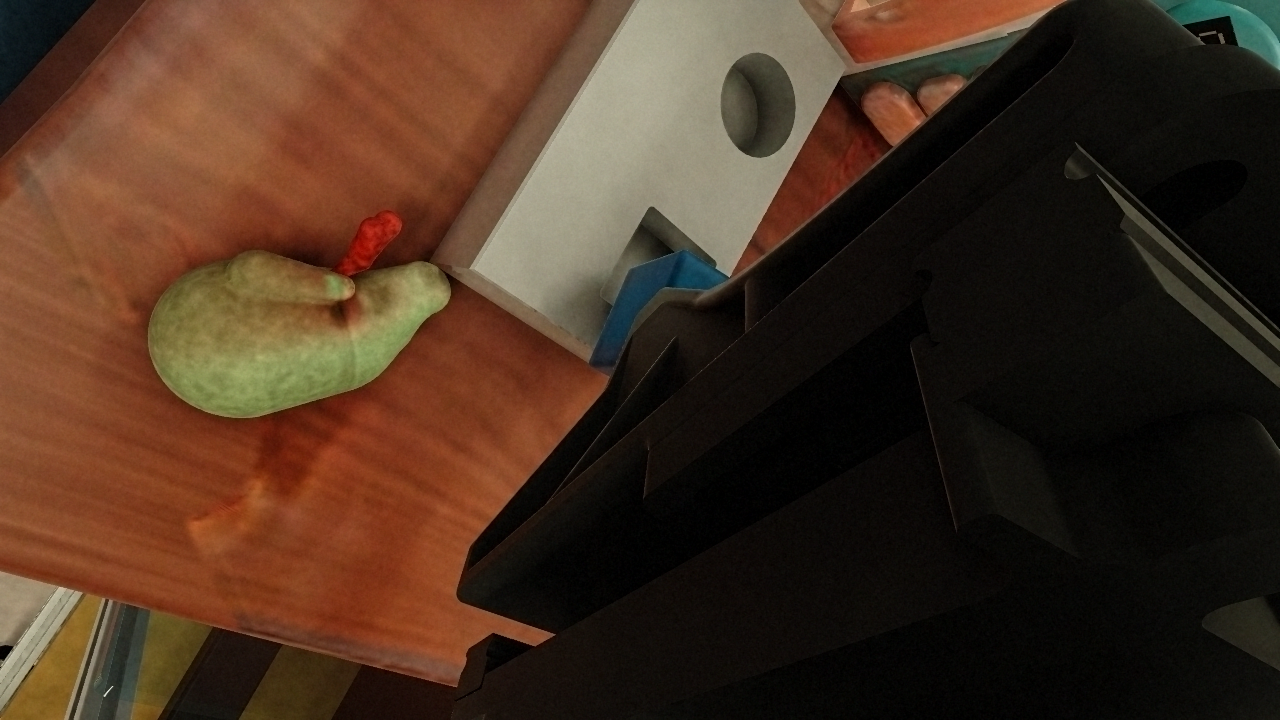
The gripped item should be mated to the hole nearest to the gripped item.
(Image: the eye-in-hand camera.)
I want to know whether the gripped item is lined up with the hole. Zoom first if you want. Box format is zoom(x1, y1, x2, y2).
zoom(500, 180, 870, 550)
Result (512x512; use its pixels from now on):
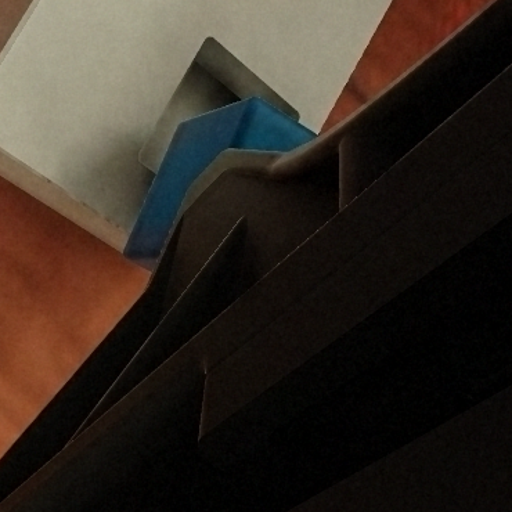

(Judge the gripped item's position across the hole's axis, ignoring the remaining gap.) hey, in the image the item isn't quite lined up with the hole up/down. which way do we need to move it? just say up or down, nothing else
up

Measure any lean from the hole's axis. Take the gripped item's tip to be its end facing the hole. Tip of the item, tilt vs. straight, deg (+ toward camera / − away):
-7°

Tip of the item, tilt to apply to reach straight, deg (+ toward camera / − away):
7°

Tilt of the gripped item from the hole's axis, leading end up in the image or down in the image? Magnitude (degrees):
11 degrees down

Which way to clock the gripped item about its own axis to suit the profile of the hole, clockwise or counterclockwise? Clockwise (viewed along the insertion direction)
clockwise

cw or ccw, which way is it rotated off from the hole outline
ccw

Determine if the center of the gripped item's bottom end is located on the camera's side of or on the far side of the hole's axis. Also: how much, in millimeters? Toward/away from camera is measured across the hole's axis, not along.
8 mm to the camera's side

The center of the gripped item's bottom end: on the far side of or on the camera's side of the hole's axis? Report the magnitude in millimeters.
8 mm to the camera's side

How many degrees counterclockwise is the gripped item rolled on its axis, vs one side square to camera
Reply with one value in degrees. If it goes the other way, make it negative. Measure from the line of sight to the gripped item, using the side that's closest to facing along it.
-32

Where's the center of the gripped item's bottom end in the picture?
(210, 221)

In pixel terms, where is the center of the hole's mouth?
(223, 136)

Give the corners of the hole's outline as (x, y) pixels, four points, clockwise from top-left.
(208, 33), (302, 115), (236, 232), (135, 159)

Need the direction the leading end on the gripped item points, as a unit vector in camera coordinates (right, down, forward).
[-0.45, 0.03, 0.89]

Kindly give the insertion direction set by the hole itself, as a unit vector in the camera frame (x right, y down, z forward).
[-0.53, -0.17, 0.83]

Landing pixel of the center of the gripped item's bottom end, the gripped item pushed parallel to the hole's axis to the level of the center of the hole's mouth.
(178, 212)

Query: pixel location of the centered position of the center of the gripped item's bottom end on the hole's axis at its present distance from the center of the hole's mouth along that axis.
(256, 140)
